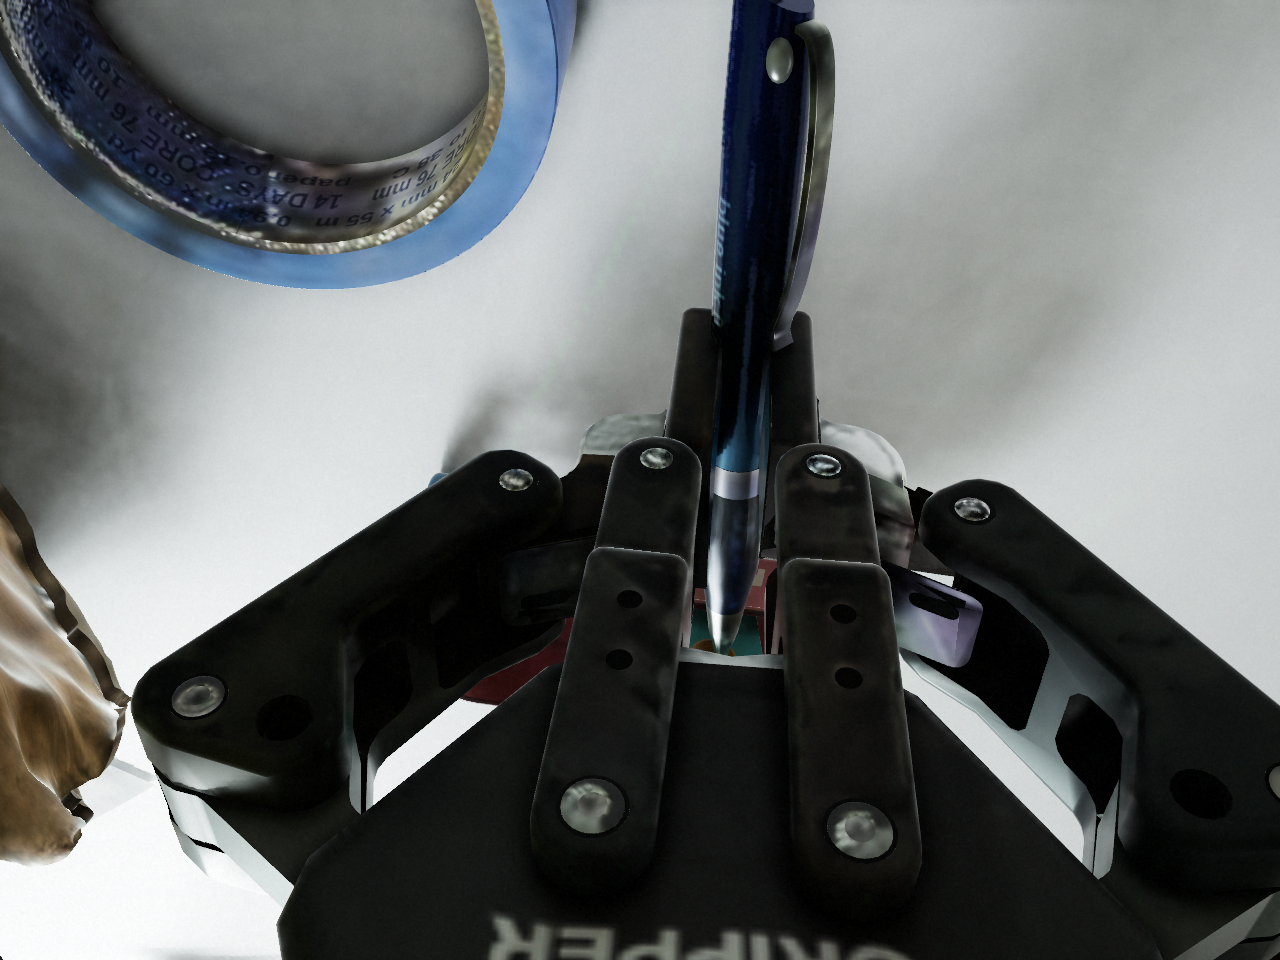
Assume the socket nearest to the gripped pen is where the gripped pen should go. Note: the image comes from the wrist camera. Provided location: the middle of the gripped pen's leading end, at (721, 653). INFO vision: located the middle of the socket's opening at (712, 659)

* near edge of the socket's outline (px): (706, 678)
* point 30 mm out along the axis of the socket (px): (742, 572)
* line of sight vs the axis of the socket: 34.3°
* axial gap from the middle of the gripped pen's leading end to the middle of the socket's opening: 11 mm
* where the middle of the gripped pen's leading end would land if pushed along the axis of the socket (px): (711, 682)
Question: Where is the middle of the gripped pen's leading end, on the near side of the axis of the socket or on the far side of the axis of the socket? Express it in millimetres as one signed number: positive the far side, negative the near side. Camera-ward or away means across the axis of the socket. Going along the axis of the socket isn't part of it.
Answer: -5
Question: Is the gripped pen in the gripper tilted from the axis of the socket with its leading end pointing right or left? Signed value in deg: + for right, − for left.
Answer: 9.5
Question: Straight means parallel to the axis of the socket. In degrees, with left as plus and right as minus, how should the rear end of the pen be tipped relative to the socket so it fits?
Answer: -9.5°
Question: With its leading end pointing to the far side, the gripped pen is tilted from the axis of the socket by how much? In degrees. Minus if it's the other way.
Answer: -5.4
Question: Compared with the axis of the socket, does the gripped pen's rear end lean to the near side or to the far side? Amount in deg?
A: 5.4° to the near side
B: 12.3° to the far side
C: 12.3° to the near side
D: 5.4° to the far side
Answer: D
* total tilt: 10.9°
